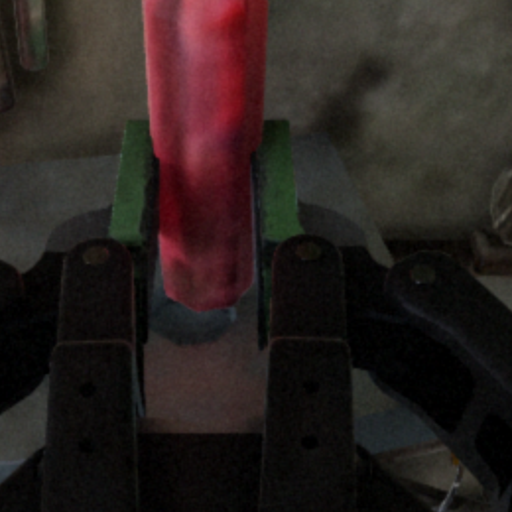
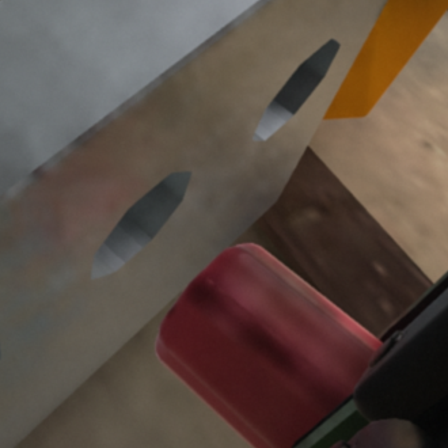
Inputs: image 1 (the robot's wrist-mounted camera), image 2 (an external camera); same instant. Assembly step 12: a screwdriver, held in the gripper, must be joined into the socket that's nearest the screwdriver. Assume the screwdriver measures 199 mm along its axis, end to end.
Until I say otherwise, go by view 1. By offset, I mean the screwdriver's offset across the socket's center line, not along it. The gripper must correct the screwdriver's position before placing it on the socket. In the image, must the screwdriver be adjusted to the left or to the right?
To the left
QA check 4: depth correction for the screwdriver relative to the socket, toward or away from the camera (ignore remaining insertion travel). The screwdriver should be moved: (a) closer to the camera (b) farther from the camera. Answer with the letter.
b
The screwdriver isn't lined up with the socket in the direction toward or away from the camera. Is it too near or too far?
Too near
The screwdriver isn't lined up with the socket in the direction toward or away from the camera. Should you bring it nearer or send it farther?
Farther
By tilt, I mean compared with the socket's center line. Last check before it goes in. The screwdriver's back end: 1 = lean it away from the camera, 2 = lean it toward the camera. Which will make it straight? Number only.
1
